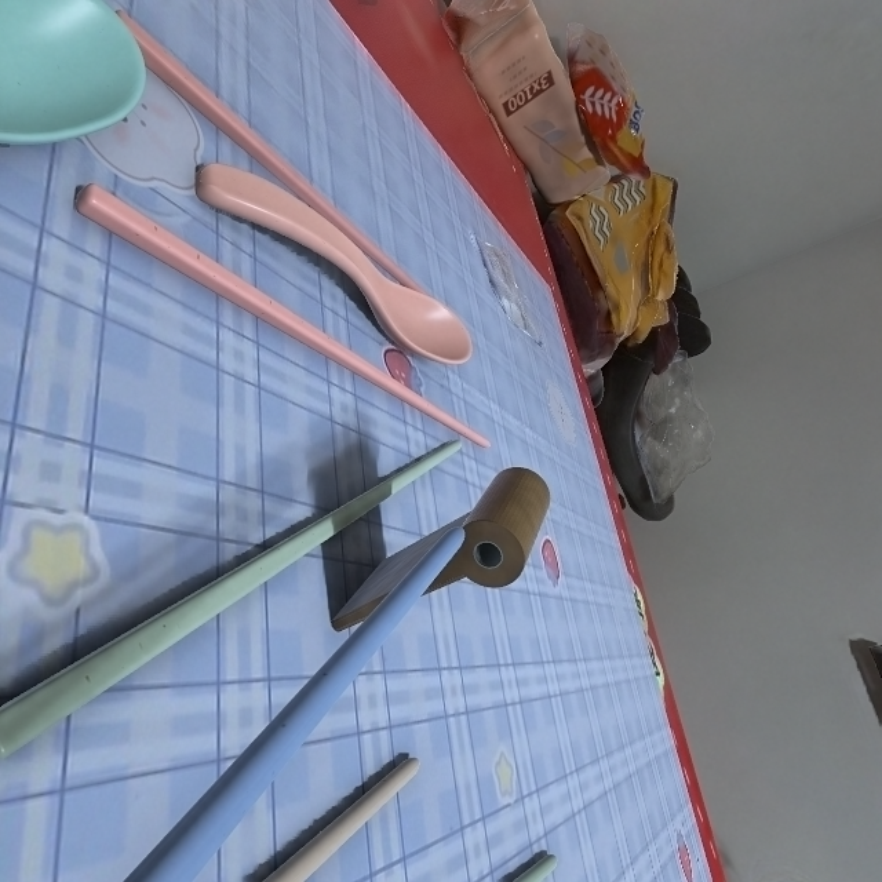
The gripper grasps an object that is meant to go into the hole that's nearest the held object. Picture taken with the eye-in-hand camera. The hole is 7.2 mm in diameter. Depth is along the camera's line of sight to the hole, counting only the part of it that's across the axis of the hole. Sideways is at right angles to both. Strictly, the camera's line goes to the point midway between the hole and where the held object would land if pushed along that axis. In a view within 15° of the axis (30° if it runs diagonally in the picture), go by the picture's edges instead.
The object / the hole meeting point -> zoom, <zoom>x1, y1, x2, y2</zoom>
<zoom>390, 430, 530, 570</zoom>
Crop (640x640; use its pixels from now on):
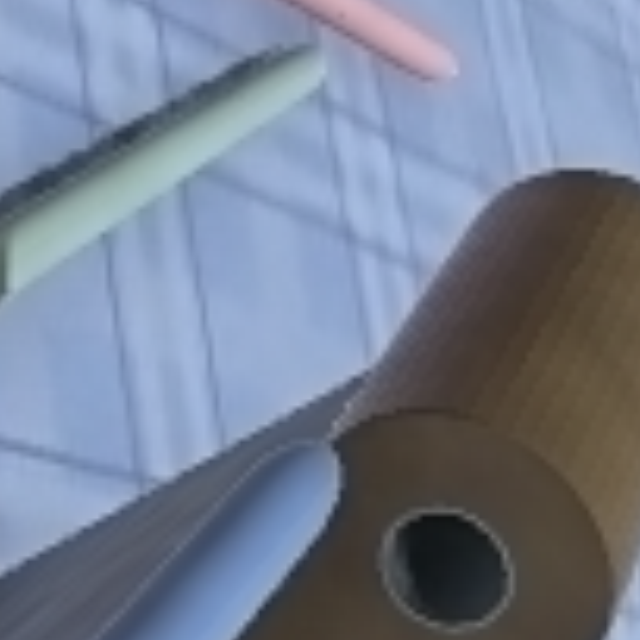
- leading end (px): (324, 453)
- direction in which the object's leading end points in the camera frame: [0.41, -0.32, 0.85]
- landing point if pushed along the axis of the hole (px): (329, 446)
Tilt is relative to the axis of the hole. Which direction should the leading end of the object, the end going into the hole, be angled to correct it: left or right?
left
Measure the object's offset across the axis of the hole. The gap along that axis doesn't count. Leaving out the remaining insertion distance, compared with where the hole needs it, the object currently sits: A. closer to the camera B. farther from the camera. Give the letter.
A
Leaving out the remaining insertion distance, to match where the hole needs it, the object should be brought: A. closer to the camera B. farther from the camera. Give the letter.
B
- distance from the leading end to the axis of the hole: 9.8 mm
